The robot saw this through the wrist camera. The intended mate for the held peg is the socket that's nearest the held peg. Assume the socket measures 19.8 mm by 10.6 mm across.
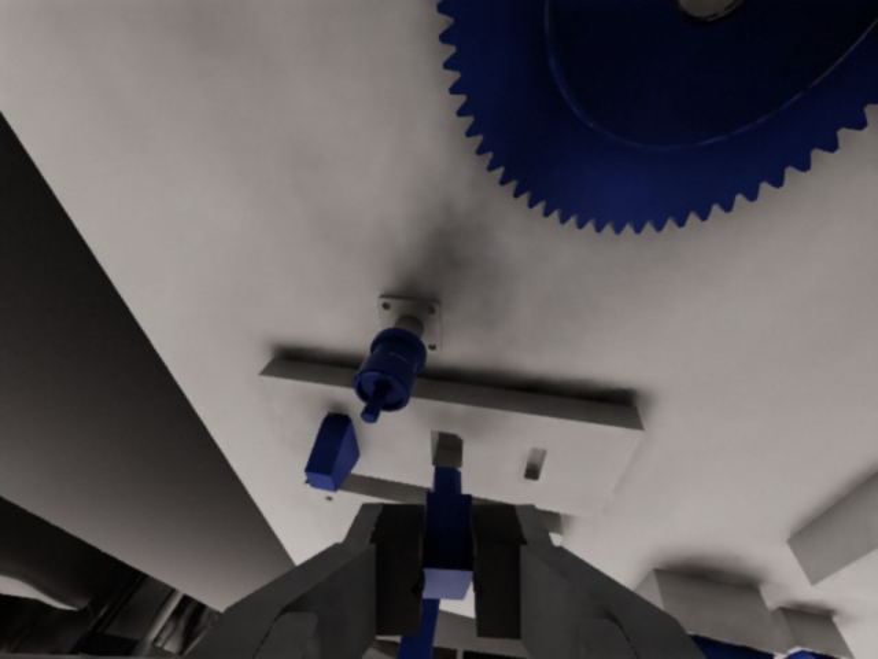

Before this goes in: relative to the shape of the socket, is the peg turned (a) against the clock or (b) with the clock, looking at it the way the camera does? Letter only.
b
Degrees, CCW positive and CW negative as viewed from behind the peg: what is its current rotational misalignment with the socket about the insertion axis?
-6°
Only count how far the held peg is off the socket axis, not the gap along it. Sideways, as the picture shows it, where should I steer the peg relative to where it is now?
Further left
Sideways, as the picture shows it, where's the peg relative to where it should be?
Too far right
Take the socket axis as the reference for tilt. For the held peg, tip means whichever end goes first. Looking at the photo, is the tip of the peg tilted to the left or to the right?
To the left.
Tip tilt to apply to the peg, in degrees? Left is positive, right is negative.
-10°
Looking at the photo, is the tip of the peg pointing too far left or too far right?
It's pointing too far left.
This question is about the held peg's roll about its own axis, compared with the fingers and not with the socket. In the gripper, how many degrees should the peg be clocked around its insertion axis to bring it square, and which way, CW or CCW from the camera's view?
7° CCW
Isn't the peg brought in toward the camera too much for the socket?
Yes
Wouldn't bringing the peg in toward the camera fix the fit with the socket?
No
